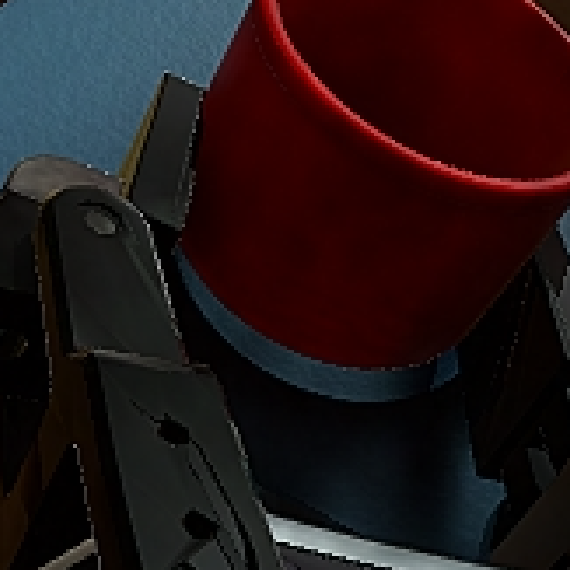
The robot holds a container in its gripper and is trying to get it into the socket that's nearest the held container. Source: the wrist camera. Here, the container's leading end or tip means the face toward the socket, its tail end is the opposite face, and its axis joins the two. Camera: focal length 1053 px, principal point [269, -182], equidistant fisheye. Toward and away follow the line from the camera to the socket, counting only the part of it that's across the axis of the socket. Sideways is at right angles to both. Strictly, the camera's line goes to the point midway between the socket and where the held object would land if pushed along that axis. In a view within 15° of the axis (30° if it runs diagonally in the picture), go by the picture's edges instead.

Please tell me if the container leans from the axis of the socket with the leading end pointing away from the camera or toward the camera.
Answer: toward

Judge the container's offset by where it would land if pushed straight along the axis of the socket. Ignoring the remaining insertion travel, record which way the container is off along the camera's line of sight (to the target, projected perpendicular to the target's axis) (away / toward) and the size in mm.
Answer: Toward, 8 mm

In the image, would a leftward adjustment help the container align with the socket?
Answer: No

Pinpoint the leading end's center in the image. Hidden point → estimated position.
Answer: [329, 230]

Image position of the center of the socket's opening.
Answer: [341, 243]

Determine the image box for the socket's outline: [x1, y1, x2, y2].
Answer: [171, 108, 497, 400]

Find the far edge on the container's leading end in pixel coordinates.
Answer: [388, 148]

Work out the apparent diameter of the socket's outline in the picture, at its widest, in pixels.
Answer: 347 px

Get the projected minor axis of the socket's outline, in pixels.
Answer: 267 px

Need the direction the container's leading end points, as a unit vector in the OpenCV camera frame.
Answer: [-0.37, 0.84, 0.40]

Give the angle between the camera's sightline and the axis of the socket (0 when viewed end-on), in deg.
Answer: 40 deg

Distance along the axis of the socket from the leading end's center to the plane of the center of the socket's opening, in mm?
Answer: 10 mm

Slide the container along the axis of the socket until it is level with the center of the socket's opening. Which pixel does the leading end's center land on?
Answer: [305, 265]

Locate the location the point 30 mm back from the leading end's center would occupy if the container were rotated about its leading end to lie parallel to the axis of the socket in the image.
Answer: [417, 101]
